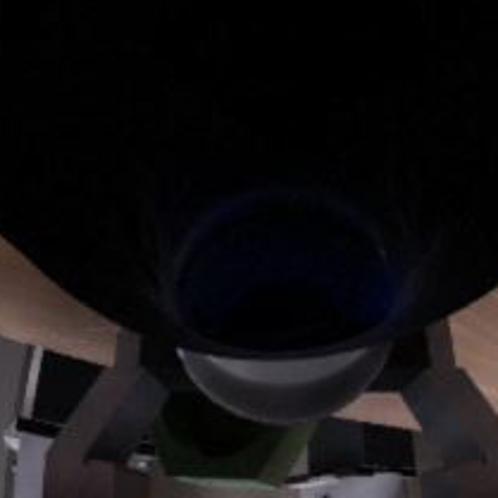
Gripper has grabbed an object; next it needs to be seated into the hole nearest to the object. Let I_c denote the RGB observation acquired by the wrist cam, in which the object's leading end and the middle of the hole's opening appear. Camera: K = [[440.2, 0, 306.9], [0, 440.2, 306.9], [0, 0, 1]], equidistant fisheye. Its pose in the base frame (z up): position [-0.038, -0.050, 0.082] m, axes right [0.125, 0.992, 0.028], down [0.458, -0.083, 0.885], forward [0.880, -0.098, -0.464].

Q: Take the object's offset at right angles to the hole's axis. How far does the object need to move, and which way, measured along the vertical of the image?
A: 5.1 mm toward the bottom
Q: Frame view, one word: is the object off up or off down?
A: up
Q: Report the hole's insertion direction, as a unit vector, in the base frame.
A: [1.00, 0.00, 0.00]
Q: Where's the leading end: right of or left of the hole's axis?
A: right
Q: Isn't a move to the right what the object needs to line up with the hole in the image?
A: No
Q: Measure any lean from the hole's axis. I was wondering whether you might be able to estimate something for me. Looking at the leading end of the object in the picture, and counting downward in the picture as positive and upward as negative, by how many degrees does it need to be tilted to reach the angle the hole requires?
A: +13°
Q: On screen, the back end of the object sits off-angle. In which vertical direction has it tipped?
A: Down
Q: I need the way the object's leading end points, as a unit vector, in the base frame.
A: [0.96, -0.16, -0.24]
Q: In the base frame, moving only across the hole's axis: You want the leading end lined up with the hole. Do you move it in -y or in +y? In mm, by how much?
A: -y, 26.9 mm
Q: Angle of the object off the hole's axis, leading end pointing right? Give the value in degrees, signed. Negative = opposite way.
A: -10
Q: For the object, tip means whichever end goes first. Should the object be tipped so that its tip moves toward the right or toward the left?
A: Its tip should move toward the right.
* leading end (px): (284, 357)
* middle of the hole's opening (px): (214, 399)
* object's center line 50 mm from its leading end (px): (284, 317)
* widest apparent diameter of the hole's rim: 117 px
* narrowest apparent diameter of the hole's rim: 107 px
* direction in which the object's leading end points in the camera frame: [-0.05, 0.24, 0.97]
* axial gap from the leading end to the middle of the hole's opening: 21.8 mm
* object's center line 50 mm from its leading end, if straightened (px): (234, 253)
